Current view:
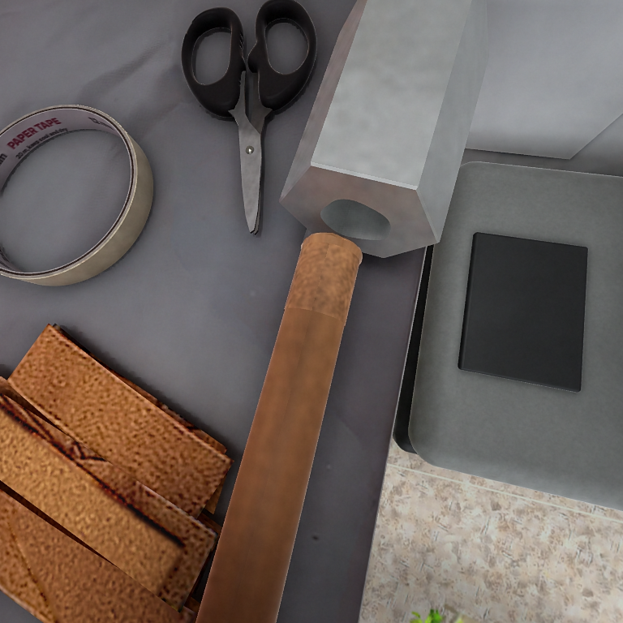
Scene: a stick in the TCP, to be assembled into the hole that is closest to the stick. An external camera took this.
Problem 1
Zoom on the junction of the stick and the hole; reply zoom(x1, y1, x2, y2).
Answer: zoom(190, 110, 520, 440)
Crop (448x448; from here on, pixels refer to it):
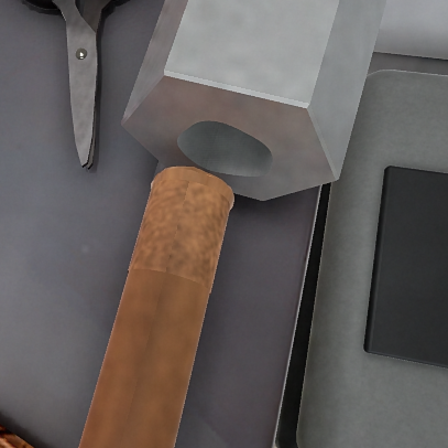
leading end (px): (193, 186)
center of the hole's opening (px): (224, 152)
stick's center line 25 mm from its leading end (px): (166, 292)
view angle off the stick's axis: 63 deg
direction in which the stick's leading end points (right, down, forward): [0.25, -0.94, 0.23]
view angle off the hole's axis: 63 deg

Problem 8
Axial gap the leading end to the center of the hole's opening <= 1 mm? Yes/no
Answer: no
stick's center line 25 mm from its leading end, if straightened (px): (159, 292)

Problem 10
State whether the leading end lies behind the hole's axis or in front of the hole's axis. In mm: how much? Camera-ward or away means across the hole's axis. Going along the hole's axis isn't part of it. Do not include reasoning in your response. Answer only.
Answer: 7.8 mm behind

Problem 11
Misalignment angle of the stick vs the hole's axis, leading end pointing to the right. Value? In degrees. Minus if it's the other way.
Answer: -3

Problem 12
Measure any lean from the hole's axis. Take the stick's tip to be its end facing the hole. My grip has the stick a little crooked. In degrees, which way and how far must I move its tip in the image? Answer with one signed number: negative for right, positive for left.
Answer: -3°

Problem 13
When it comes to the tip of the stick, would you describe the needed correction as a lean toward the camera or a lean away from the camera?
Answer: Toward
